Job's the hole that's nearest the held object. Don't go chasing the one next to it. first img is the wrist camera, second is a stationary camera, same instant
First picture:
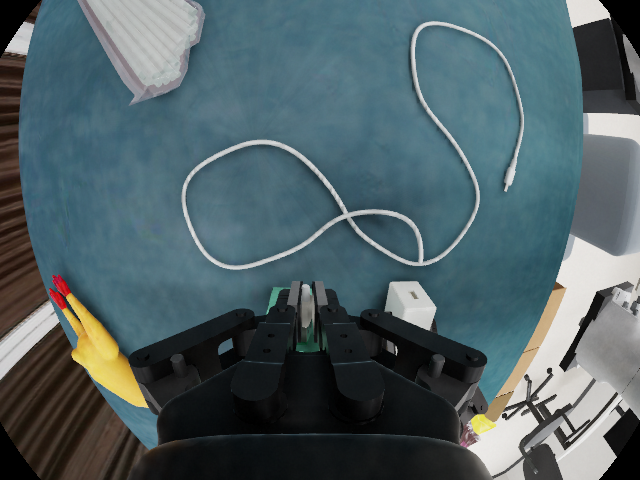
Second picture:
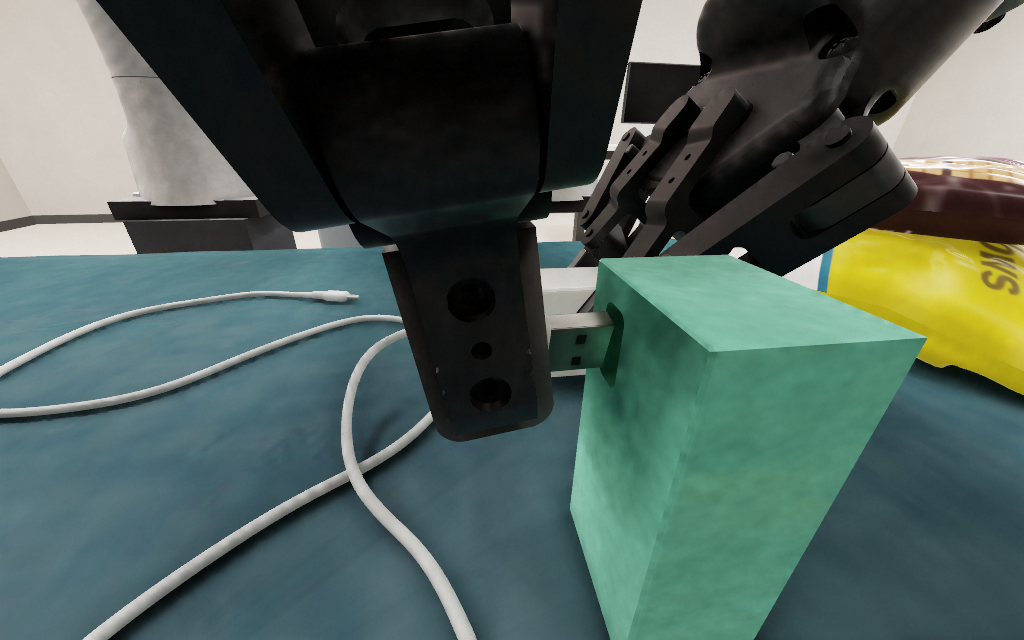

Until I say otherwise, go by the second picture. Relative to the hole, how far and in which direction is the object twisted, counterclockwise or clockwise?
It's twisted 15° clockwise.
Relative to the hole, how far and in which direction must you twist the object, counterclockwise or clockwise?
Twist it 15° counterclockwise.
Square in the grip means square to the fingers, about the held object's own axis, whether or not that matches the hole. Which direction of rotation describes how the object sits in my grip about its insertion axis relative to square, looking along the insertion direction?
Clockwise
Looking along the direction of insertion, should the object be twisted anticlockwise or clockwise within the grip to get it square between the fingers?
anticlockwise
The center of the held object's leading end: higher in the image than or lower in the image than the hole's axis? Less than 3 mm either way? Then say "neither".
neither
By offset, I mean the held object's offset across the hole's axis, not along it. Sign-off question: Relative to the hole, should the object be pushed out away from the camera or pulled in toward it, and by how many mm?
In toward the camera, 2.6 mm
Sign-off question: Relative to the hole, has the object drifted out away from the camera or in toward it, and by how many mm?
Out away from the camera, 2.6 mm
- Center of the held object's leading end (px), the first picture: (306, 335)
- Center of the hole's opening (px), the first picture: (301, 336)
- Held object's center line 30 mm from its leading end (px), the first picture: (305, 296)
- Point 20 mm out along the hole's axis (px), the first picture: (301, 311)
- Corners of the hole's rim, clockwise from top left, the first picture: (295, 328), (308, 328), (308, 345), (294, 344)
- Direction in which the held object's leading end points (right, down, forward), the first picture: [-0.02, 0.95, 0.32]
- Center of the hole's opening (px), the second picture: (610, 345)
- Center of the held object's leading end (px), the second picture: (603, 340)
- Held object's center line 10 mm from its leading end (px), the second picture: (555, 343)
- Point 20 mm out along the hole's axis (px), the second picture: (508, 351)
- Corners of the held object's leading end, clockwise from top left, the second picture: (606, 310), (614, 325), (601, 368), (594, 352)
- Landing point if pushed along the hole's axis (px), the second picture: (605, 340)
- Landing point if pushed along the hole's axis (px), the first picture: (306, 336)
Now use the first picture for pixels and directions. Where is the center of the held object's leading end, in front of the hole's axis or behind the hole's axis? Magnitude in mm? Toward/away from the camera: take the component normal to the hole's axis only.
Behind, 0.4 mm
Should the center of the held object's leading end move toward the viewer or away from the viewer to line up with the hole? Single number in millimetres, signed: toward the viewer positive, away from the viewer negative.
+0.4
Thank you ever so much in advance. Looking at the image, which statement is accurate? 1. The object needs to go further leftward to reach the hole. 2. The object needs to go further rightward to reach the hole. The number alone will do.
1
